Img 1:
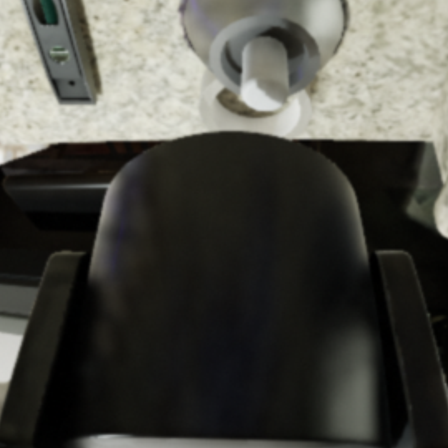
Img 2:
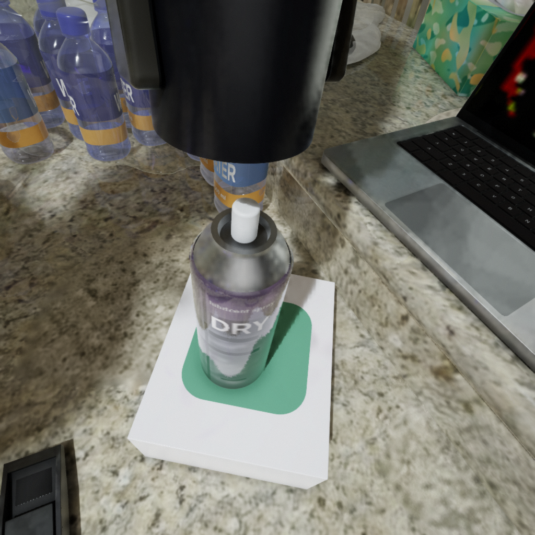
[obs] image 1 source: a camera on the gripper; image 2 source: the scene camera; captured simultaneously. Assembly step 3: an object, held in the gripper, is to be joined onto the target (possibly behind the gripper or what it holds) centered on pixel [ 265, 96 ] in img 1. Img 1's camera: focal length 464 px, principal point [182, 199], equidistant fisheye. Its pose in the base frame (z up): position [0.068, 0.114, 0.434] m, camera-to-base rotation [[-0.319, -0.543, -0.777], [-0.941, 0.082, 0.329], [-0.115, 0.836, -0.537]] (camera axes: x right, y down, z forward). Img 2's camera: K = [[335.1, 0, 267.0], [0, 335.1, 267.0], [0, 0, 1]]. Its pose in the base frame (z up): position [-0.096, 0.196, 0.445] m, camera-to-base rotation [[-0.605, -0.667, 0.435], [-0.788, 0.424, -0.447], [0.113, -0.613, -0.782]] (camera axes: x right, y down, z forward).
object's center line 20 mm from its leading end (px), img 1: [229, 315]
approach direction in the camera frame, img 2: [-0.11, 0.61, 0.78]
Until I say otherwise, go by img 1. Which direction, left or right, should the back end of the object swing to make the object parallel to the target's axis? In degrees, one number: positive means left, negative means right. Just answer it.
3.5
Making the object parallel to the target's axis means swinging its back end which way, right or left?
left
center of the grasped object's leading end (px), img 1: [230, 224]
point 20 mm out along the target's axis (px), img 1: [264, 160]
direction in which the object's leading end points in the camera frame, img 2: [-0.12, 0.71, 0.70]
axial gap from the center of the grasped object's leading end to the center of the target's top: 3.7 cm
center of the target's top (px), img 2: [246, 205]
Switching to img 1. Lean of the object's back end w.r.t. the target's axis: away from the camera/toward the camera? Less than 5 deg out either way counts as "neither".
toward
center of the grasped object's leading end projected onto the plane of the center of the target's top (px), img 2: [231, 209]
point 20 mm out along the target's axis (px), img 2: [249, 164]
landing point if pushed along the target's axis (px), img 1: [238, 97]
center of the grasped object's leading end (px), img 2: [235, 125]
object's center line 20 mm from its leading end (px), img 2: [238, 55]
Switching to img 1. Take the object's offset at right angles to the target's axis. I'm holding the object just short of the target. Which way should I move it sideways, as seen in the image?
Right.
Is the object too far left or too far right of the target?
left
